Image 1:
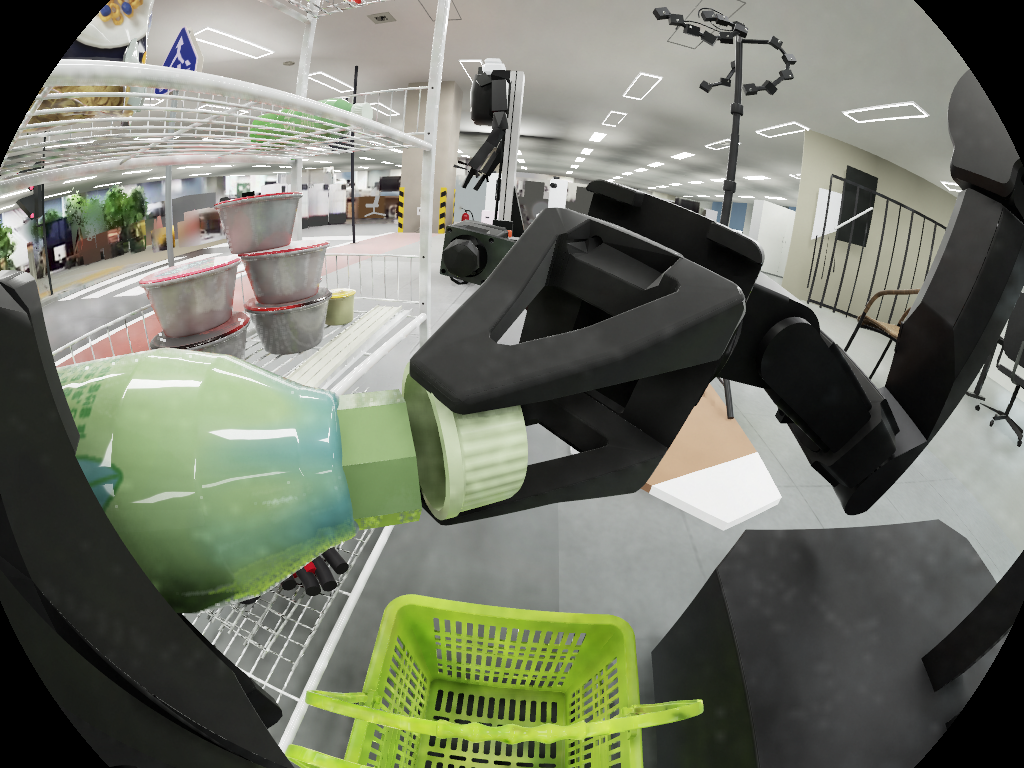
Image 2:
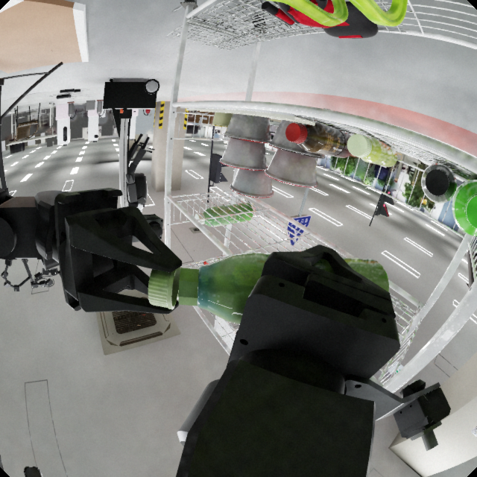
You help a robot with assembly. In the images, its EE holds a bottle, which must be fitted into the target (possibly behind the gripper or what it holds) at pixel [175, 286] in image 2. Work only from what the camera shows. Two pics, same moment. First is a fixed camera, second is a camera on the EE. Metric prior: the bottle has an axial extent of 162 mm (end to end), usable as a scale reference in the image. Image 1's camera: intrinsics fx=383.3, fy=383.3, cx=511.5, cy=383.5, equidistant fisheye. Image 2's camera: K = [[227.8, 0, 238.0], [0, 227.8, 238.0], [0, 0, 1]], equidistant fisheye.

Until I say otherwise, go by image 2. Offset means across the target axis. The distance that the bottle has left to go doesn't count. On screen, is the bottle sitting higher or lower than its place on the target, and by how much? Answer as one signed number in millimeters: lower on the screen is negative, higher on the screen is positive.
+1.6 mm
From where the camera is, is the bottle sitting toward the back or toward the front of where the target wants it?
front
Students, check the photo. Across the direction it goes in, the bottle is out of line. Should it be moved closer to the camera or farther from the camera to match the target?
Farther
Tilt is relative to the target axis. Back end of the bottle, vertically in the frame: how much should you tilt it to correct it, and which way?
4.0°, down
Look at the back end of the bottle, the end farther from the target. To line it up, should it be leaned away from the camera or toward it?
Toward it
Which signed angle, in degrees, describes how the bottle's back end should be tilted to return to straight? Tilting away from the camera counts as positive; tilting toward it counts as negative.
-4.1°
